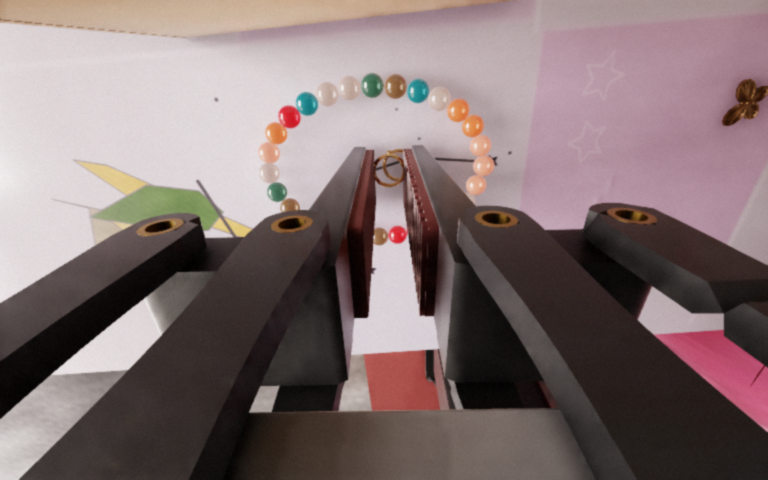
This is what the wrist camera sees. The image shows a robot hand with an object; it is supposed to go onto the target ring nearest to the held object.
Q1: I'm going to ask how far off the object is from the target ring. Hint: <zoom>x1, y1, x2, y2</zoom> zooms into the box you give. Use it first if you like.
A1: <zoom>340, 120, 440, 220</zoom>
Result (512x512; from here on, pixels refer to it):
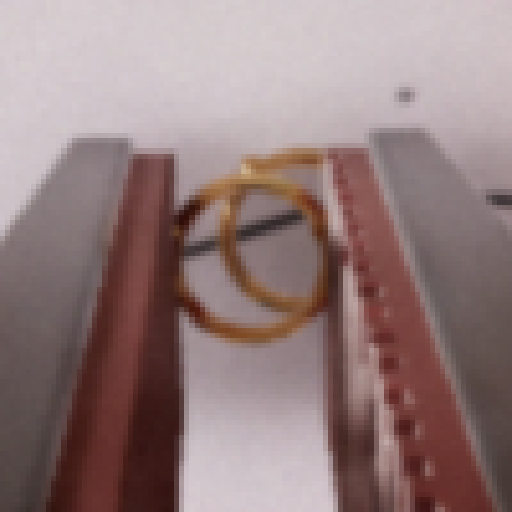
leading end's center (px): (256, 253)
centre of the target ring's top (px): (298, 232)
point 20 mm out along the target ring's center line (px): (313, 318)
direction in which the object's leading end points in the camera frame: [0.00, -0.46, 0.89]
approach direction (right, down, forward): [-0.01, -0.48, 0.88]
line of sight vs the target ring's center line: 15.9°
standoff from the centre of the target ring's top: 3.5 mm
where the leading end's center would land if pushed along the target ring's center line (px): (255, 240)
